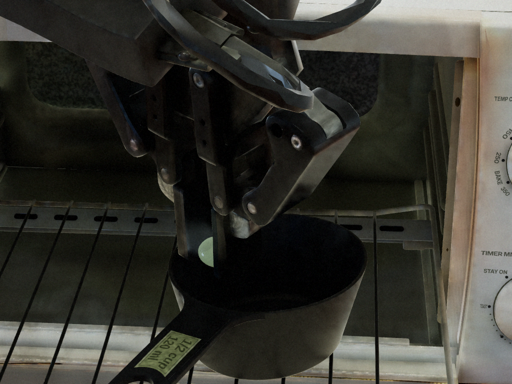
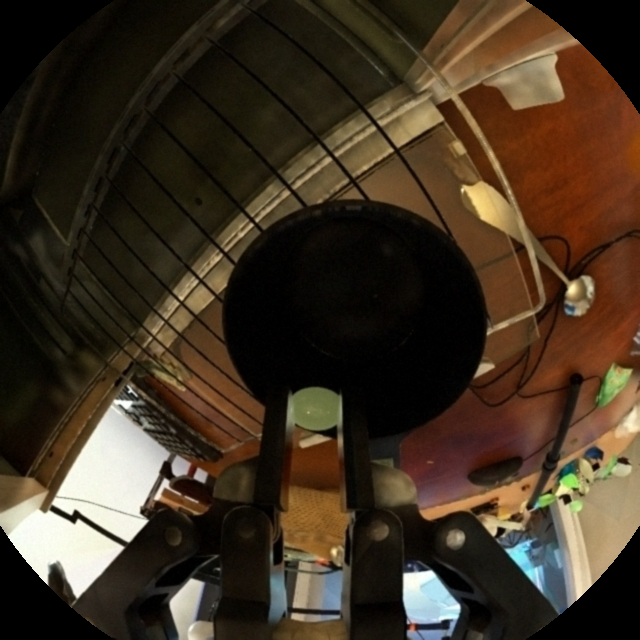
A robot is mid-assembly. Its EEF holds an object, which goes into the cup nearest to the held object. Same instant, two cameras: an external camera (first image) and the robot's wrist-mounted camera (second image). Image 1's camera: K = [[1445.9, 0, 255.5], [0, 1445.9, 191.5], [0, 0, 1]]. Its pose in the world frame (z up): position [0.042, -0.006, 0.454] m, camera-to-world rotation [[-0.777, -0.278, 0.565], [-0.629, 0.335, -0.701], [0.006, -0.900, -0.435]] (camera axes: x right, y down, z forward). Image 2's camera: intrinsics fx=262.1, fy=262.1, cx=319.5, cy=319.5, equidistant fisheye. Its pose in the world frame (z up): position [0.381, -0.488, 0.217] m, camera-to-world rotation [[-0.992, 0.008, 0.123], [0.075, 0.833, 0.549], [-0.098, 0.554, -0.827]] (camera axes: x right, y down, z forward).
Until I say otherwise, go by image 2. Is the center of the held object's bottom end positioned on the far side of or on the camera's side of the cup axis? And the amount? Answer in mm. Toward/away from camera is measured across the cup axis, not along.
17.5 mm to the far side
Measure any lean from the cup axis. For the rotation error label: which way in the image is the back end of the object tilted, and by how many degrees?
Right, 5°
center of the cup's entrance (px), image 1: [268, 260]
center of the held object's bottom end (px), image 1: [219, 259]
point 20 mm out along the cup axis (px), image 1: [269, 218]
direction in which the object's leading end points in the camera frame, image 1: [-0.08, 0.88, 0.47]
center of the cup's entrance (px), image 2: [357, 362]
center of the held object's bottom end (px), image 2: [316, 401]
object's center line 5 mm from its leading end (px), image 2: [316, 412]
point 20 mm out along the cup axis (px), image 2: [357, 416]
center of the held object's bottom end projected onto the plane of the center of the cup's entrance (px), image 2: [317, 396]
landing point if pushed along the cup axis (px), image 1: [219, 264]
